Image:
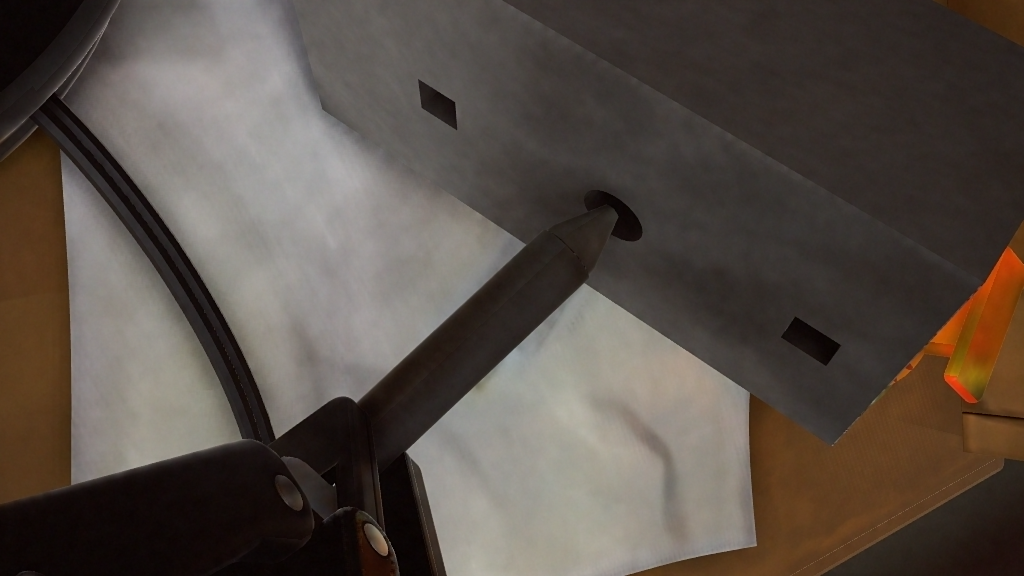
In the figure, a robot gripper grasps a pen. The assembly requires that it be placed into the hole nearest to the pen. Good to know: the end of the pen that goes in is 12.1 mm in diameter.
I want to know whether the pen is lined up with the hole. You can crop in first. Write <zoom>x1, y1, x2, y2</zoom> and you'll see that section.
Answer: <zoom>380, 60, 720, 400</zoom>
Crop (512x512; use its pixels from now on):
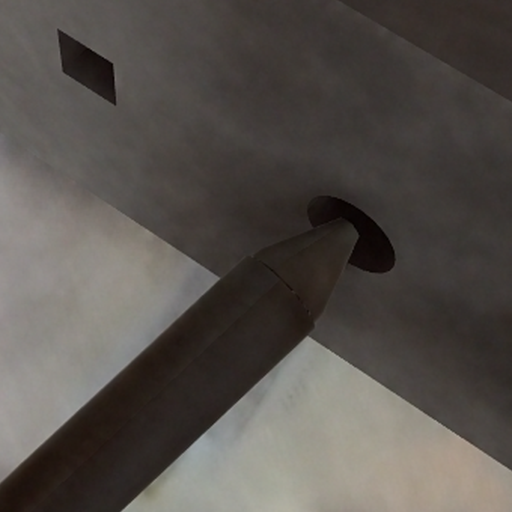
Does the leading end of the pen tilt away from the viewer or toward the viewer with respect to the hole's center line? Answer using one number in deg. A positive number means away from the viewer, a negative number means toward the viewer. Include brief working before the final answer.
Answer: If it were straight, the pen would be seen about 62° from end-on
It's seen about 75° from end-on
Its tail end leans 75 - 62 = 13° away from the viewer, so its leading end points toward the viewer
=> -13
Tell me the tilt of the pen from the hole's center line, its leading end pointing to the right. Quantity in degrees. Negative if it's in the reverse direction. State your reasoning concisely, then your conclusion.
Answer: Leading end at [352, 224]
30 mm back along its center line: [172, 392]
If it were straight, that would be at [203, 404]
The difference has a component of 31.4 px to the left
At about 8.61 px/mm, that's 31.4 / 8.61 = 3.6 mm
Its tail end leans asin(3.6 / 30) = 7° that way, so its leading end points to the right
=> 7
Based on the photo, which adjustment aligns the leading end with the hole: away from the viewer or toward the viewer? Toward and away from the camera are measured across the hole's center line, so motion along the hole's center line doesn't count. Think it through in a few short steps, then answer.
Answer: Leading end at [352, 224], hole at [350, 235]
Gap along the axis ≈ 1.5 mm
Pushed straight in, it lands at [359, 216]
Its miss has a component of 20.3 px toward the viewer
Scale that way ≈ 3.88 px/mm
Offset = 20.3 / 3.88 = 5.2 mm
=> away
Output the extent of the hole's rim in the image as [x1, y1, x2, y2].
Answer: [307, 195, 395, 273]
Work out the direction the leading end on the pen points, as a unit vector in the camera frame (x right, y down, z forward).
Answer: [0.72, -0.67, 0.14]
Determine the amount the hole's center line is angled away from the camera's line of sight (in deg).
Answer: 62 degrees
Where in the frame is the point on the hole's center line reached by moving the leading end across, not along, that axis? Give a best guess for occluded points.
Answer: [343, 243]
